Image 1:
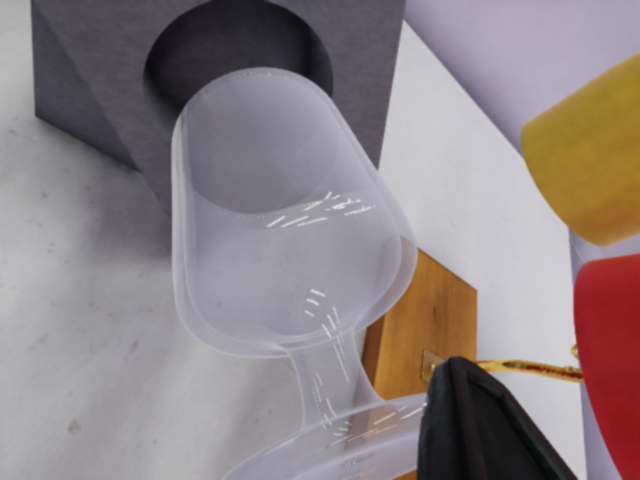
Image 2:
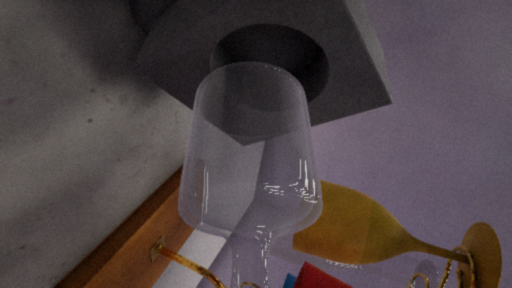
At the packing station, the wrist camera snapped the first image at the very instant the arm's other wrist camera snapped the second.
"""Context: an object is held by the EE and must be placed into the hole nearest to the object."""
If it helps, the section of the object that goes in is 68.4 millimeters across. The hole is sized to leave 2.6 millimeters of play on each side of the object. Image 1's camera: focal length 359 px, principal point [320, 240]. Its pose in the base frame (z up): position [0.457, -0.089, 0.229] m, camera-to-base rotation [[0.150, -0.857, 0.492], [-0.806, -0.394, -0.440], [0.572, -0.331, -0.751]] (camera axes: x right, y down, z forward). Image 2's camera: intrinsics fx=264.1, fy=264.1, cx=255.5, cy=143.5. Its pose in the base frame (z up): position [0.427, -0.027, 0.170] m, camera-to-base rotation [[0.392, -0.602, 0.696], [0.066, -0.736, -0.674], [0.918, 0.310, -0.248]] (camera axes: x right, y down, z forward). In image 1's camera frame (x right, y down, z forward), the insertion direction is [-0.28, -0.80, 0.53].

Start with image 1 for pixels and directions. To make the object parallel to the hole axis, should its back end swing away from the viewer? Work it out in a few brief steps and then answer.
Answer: If it were straight, the object would be seen about 43° from end-on
It's seen about 34° from end-on
Its back end leans 43 - 34 = 9° toward the viewer, so its leading end points away from the viewer
=> yes
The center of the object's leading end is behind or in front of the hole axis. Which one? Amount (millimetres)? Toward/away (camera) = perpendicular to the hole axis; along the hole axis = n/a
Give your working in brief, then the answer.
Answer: Image 1: leading end at [263, 154], hole at [245, 100]
Image 2: leading end at [250, 106], hole at [268, 75]
Let g be the gap along the axis, d the offset away from image 1's camera, and s the offset to the right in image 1
s ≈ 0.7 mm
In image 1 it looks 20.8 mm out along the axis: 0.57 g + 0.82 d = 20.8
In image 2 it looks -8.9 mm across the axis (right is positive): -0.73 d + 0.68 s = -8.9
Solving: g = 18.0 mm, d = 12.8 mm
=> 12.8 mm behind
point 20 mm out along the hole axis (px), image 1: [254, 133]
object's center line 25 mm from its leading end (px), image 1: [274, 192]
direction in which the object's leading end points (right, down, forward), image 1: [-0.27, -0.71, 0.65]
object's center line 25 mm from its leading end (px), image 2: [250, 138]
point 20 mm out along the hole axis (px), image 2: [265, 101]
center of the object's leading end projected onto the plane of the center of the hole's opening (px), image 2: [253, 84]
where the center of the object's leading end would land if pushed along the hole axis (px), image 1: [254, 126]
